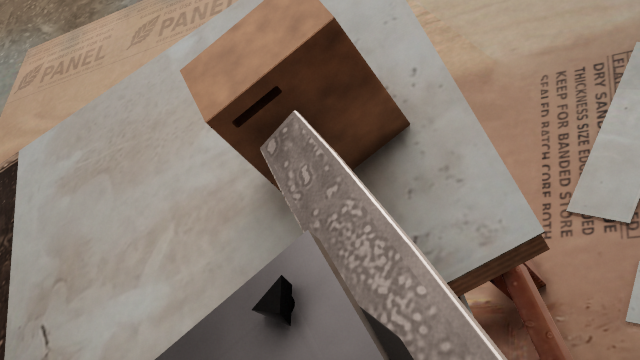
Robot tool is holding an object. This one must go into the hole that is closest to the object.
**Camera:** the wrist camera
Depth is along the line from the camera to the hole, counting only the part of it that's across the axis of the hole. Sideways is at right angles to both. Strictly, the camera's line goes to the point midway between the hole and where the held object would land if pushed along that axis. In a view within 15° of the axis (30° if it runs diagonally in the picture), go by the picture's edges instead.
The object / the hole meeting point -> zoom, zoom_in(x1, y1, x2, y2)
zoom_in(170, 0, 450, 280)
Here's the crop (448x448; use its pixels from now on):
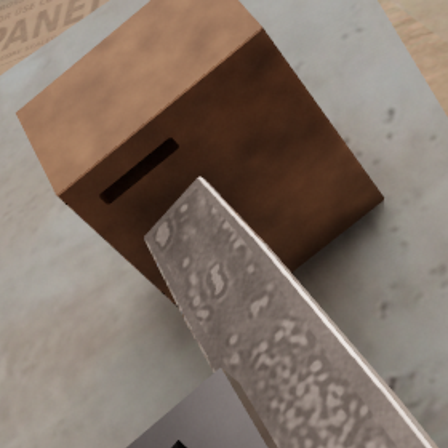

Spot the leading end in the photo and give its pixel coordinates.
[174, 210]

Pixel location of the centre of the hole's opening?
[139, 171]

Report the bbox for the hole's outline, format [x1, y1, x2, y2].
[97, 136, 180, 205]

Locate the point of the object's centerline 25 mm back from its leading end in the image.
[218, 271]

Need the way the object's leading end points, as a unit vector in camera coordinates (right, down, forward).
[-0.41, -0.57, 0.71]

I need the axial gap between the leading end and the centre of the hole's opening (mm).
19.1

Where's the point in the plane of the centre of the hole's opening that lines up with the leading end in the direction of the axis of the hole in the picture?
[147, 165]

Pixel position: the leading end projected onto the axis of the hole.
[166, 216]

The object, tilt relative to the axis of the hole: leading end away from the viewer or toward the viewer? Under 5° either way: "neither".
neither

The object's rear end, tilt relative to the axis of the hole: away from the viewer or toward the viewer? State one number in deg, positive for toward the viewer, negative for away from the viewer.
1

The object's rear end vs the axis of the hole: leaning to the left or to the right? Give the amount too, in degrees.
2° right

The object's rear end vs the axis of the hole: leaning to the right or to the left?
Right

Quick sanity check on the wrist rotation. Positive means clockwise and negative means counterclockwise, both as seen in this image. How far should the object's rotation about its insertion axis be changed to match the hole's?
10°

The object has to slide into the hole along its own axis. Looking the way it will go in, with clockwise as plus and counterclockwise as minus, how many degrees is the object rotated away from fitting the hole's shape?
-10°
